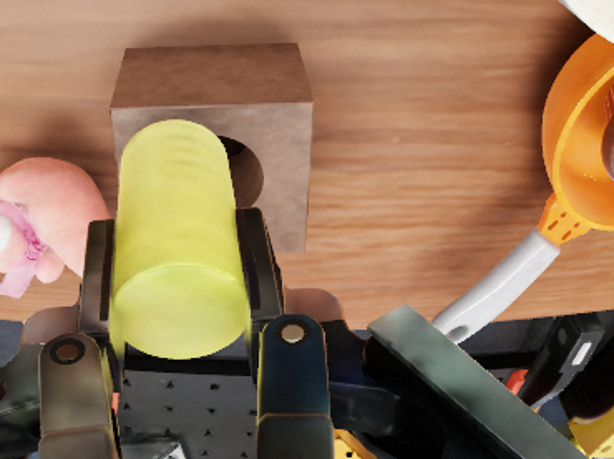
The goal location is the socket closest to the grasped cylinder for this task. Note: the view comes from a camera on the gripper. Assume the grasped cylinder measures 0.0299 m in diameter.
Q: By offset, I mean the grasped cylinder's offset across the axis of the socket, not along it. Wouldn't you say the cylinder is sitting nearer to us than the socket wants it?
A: Yes
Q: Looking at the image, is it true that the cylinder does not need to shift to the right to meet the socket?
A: No
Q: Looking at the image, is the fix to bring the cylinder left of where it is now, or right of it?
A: The fix is to bring it right.
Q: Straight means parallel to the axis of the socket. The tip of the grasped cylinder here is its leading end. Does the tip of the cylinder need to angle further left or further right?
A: Further right
